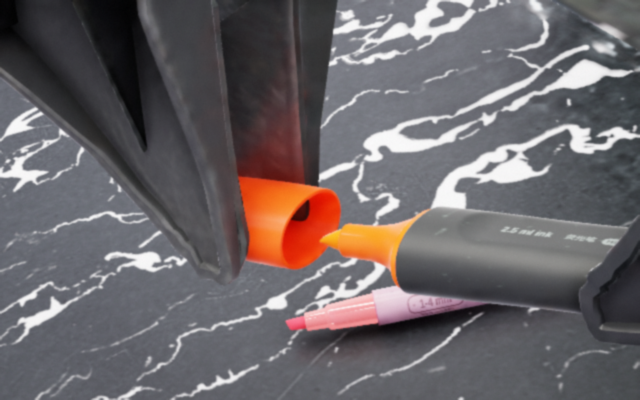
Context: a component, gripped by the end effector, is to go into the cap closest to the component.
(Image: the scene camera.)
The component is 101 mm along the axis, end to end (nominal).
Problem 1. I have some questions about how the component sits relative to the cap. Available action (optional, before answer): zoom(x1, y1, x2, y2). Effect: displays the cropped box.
zoom(230, 130, 430, 330)
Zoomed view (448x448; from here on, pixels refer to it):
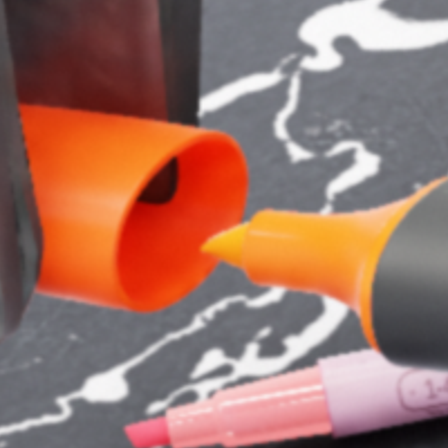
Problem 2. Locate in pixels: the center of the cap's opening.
(182, 221)
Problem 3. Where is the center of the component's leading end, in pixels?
(209, 241)
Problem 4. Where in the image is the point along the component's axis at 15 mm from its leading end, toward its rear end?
(333, 255)
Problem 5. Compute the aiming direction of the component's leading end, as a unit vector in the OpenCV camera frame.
[-0.84, -0.09, 0.54]
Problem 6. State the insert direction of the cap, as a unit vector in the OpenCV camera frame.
[-0.84, -0.14, 0.52]
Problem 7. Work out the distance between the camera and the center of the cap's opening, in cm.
41.5 cm
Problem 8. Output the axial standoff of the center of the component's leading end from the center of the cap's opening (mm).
6
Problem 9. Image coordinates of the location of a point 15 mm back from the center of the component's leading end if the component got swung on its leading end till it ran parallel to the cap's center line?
(333, 264)
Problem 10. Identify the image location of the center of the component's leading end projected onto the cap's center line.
(227, 229)
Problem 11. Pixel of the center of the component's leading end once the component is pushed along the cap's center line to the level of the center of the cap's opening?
(163, 233)
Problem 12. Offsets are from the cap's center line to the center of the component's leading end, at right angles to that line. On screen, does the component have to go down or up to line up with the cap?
Up
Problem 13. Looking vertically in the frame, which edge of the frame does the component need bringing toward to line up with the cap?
The top edge
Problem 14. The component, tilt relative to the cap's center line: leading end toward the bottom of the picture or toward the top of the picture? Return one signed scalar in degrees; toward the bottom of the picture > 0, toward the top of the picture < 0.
3
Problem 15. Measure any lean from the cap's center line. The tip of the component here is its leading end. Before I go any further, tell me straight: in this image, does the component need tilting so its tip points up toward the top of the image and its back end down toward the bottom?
Yes
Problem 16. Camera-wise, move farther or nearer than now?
Farther
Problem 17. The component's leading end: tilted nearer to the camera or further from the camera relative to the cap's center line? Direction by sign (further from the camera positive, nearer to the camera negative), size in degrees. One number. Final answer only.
1
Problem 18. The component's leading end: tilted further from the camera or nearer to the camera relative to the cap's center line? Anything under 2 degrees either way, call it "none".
none
